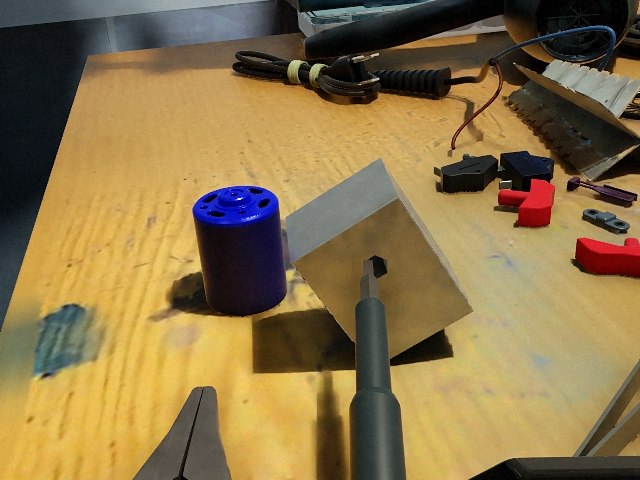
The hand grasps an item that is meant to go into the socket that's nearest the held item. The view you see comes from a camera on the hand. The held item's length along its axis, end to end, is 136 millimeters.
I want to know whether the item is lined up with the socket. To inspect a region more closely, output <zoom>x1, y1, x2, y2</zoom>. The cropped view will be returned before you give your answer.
<zoom>270, 200, 430, 360</zoom>
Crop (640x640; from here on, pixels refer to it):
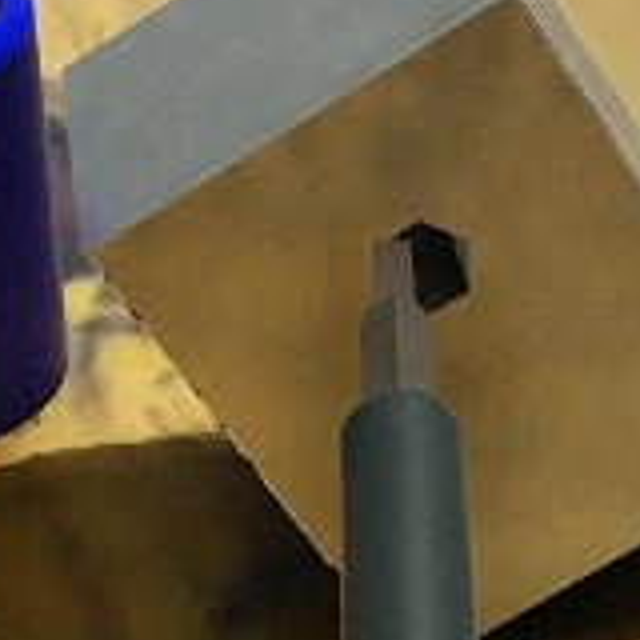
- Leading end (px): x=391, y=243
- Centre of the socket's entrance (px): x=421, y=269
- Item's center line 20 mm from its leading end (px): x=401, y=458
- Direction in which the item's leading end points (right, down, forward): [0.02, -0.60, 0.80]
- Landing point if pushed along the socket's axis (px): x=386, y=226
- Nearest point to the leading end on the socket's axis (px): x=427, y=286
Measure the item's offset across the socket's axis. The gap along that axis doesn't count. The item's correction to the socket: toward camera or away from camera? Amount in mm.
Away from camera, 3.8 mm.
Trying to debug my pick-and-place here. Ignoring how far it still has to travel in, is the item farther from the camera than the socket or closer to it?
Closer
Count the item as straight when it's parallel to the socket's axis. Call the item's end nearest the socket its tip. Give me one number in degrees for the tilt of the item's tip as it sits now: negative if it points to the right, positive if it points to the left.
-8.8°
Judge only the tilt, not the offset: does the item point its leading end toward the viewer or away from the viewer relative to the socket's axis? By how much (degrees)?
7.2 degrees toward
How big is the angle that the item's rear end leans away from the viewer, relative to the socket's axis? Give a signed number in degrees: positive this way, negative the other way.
+7.2
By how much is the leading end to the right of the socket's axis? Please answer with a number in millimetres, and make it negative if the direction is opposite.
-1.4
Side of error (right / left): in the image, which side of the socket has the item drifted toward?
Left
